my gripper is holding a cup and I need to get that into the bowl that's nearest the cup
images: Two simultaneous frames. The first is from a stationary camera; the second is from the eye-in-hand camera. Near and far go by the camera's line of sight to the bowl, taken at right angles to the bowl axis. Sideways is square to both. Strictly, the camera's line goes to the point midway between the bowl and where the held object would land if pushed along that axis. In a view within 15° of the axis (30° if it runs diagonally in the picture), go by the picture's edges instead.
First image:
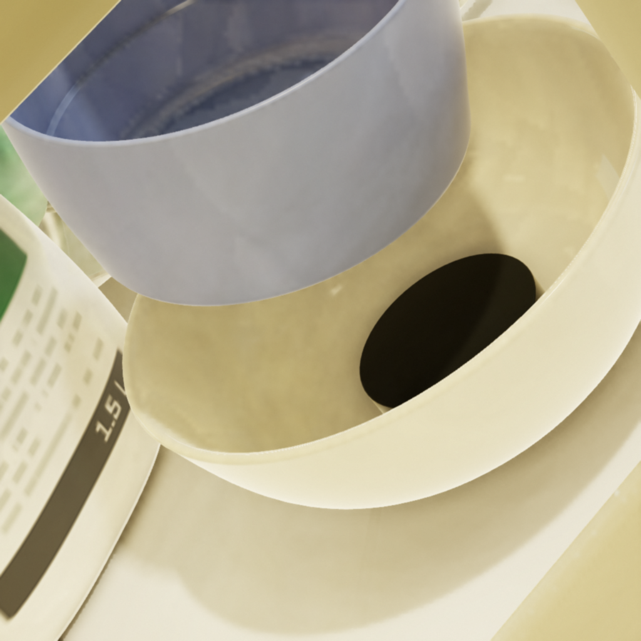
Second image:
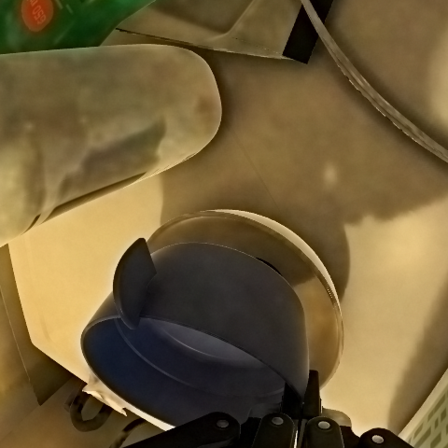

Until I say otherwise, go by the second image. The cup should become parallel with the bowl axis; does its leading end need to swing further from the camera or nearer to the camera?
further
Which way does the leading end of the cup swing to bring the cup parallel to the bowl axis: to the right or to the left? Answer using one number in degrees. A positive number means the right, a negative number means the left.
14
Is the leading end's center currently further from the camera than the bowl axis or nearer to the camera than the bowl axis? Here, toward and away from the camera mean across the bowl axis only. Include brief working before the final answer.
The second image: leading end at x=217, y=309, bowl at x=228, y=324
The first image: leading end at x=279, y=173, bowl at x=368, y=225
Let g be the gap along the axis, d the offset away from the second image's camera, and s the offset to the right in the second image
s ≈ -10.3 mm
In the second image it looks -2.6 mm out along the axis: 0.71 g + 0.71 d + 0.02 s = -2.6
In the first image it looks 22.6 mm out along the axis: 0.86 g - 0.51 d - 0.04 s = 22.6
Solving: g = 14.9 mm, d = -18.3 mm
Answer: nearer
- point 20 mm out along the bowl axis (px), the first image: x=321, y=166
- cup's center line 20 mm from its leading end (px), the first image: x=252, y=106
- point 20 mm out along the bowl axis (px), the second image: x=213, y=344
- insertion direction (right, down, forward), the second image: [0.39, -0.44, 0.81]
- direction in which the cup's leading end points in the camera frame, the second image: [0.23, -0.64, 0.73]
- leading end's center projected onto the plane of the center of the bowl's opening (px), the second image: x=228, y=295
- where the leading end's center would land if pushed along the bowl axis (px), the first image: x=314, y=217
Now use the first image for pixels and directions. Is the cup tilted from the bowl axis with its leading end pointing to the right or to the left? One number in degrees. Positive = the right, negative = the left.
-14
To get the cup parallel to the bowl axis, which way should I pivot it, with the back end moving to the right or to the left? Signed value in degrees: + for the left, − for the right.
14
